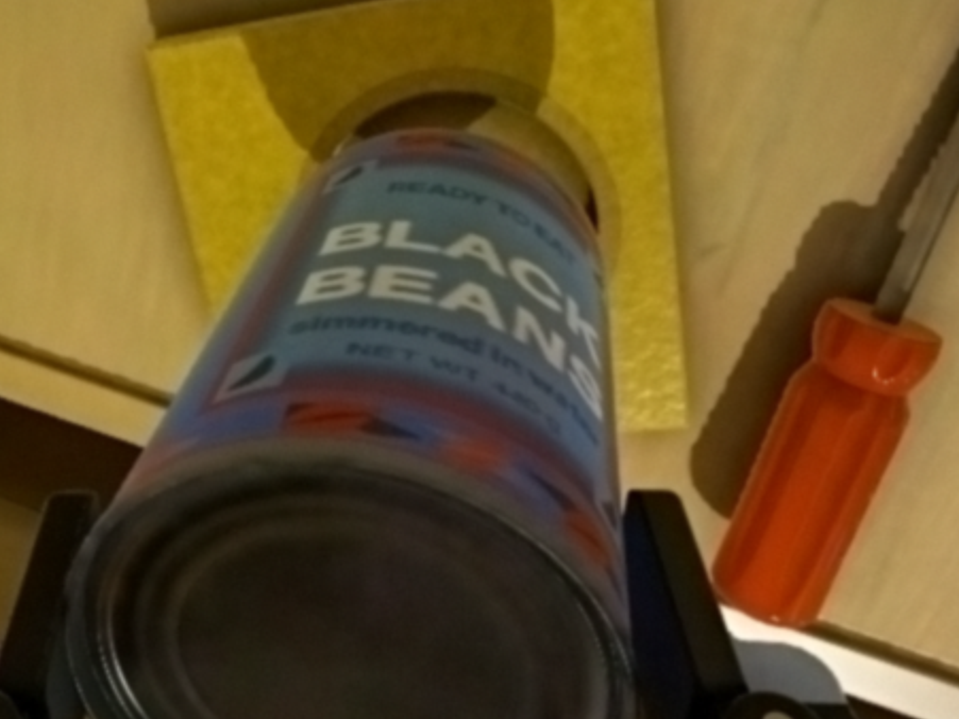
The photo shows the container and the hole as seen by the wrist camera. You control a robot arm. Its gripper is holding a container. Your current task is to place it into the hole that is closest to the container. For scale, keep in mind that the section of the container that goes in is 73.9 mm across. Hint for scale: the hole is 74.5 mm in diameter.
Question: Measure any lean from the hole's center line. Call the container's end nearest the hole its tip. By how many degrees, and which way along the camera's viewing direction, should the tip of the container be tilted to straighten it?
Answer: 5.3° away from the camera
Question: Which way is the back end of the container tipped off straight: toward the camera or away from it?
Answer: The back end is tipped away from the camera.
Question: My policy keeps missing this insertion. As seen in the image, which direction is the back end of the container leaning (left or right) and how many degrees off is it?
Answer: Right, 2.0 degrees
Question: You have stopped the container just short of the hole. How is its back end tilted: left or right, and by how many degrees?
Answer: Right, 2.0°
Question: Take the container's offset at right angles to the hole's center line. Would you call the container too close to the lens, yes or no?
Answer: Yes
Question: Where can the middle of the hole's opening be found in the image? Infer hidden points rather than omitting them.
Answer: (452, 232)
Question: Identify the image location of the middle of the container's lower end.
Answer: (433, 288)
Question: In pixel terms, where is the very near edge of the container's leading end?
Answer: (483, 135)
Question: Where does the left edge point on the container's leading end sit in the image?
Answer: (273, 240)
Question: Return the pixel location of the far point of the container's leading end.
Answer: (391, 420)
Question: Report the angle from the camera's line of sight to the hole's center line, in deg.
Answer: 19.6°
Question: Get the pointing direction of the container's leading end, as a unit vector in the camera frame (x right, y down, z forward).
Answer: [0.19, -0.47, 0.86]
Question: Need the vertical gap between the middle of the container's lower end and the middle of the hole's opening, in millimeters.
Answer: 50 mm
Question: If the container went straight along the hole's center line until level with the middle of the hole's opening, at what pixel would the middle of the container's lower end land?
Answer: (456, 217)
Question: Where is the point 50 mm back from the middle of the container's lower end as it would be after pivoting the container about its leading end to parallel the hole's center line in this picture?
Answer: (400, 392)
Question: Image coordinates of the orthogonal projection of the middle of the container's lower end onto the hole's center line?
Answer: (428, 306)
